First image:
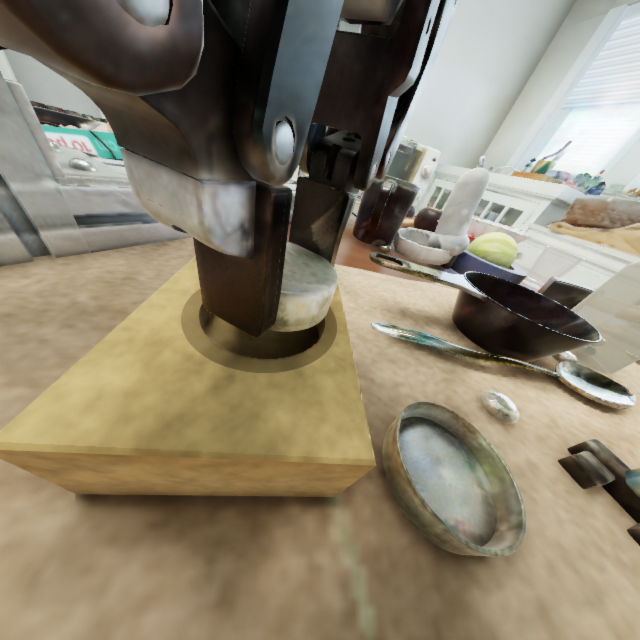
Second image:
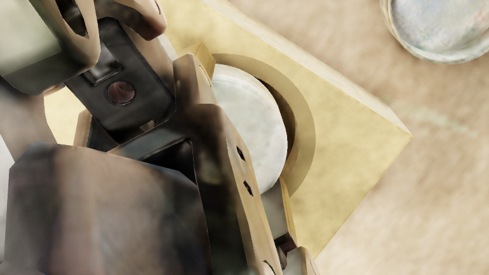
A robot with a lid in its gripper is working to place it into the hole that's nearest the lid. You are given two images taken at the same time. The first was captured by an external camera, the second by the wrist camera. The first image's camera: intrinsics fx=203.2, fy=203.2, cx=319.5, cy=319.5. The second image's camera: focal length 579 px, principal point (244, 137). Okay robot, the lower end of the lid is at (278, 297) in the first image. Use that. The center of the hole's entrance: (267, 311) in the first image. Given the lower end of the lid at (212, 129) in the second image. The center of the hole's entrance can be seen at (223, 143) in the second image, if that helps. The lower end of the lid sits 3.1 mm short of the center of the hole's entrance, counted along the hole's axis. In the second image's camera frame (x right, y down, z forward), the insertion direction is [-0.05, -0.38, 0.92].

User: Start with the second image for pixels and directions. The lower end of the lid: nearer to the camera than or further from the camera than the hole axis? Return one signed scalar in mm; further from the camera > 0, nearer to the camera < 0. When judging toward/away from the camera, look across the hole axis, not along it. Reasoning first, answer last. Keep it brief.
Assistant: The second image: leading end at (212, 129), hole at (223, 143)
The first image: leading end at (278, 297), hole at (267, 311)
Let g be the gap along the axis, d the offset away from the second image's camera, and s the offset to the right in the second image
s ≈ -3.2 mm
In the second image it looks -4.2 mm out along the axis: 0.39 g + 0.92 d + 0.02 s = -4.2
In the first image it looks 5.8 mm out along the axis: 0.79 g - 0.29 d - 0.55 s = 5.8
Solving: g = 3.0 mm, d = -5.8 mm
So: -5.8

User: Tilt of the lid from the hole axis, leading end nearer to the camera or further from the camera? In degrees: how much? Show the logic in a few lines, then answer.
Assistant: Leading end at (212, 129)
10 mm back along its center line: (212, 142)
If it were straight, that would be at (212, 142)
The difference has a component of 0.6 px nearer to the camera
At about 3.31 px/mm, that's 0.6 / 3.31 = 0.2 mm
Its tail end leans asin(0.2 / 10) = 1° that way, so its leading end points further from the camera
So: 1 deg further
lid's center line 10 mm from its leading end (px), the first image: (282, 275)
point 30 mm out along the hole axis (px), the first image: (276, 231)
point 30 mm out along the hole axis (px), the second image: (225, 189)
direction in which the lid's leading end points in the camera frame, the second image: [-0.05, -0.36, 0.93]
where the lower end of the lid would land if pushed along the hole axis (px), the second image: (212, 125)
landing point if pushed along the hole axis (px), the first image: (277, 303)

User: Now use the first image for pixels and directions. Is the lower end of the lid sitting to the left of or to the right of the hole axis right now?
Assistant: right
